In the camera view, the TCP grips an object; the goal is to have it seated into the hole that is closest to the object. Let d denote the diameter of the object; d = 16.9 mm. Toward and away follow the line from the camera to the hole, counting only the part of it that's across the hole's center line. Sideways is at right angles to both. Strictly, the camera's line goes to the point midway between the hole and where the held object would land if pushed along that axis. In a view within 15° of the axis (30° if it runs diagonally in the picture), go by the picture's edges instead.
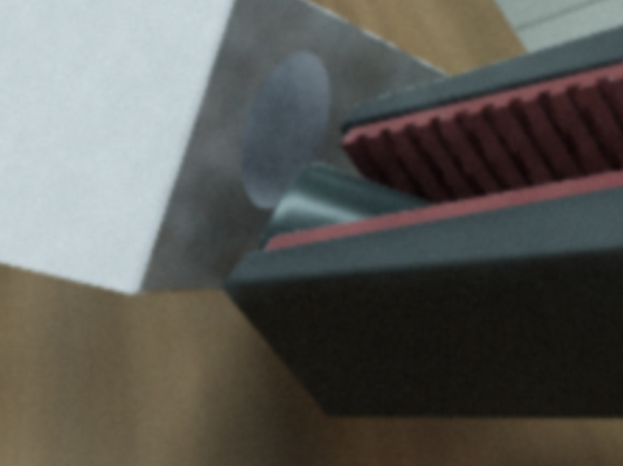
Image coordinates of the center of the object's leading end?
[291, 226]

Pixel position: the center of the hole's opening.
[288, 128]

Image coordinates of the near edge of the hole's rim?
[248, 116]

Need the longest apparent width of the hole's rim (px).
162

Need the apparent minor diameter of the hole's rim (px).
79

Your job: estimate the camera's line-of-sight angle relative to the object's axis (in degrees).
70

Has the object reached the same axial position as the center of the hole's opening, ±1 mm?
No

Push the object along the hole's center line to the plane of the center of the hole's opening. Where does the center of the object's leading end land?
[247, 217]

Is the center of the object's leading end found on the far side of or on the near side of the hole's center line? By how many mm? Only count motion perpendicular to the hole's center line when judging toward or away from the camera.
3.4 mm to the near side

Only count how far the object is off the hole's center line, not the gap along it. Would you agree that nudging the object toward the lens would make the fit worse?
Yes

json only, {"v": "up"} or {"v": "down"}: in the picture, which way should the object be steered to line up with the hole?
{"v": "up"}

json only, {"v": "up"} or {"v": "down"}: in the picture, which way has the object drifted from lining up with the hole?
{"v": "down"}

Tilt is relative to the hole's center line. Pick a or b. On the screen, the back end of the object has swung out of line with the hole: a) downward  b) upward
a

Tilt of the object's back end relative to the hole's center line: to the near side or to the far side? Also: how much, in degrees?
7 degrees to the far side

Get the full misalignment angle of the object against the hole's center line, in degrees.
9
